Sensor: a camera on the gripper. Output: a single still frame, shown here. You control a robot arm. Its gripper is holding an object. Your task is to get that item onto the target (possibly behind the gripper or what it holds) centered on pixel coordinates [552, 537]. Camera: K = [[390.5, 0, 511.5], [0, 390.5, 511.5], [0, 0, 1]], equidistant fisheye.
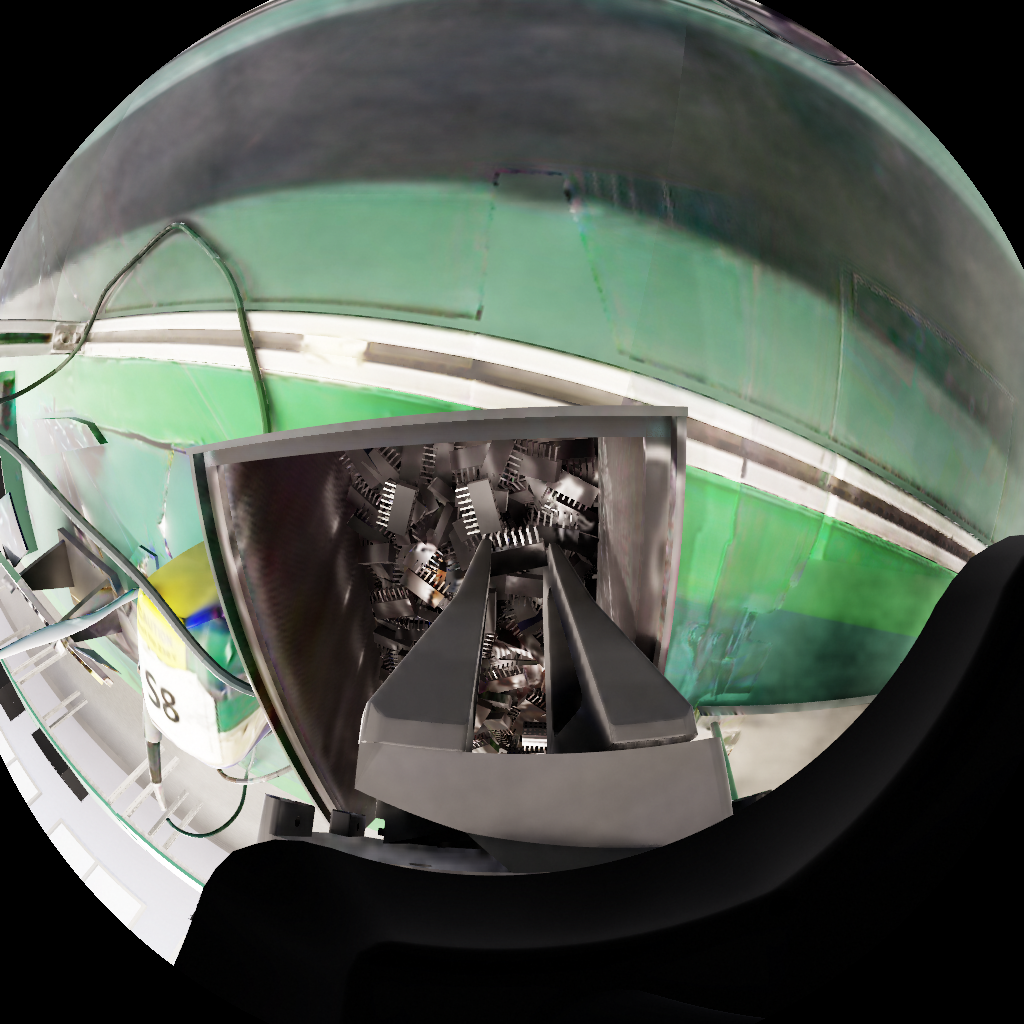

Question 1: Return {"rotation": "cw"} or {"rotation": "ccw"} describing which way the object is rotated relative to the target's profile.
{"rotation": "ccw"}
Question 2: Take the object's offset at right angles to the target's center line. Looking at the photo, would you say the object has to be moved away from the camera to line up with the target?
Yes
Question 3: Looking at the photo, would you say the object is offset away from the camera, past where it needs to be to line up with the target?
No
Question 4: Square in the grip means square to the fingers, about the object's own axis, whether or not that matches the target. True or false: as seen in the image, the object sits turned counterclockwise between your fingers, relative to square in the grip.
True
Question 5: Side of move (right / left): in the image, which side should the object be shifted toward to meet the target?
Right
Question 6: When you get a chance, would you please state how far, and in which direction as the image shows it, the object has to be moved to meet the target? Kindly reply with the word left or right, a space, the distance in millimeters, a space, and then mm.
right 13 mm
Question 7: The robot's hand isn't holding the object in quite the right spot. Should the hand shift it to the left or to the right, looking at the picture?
It should shift it to the right.
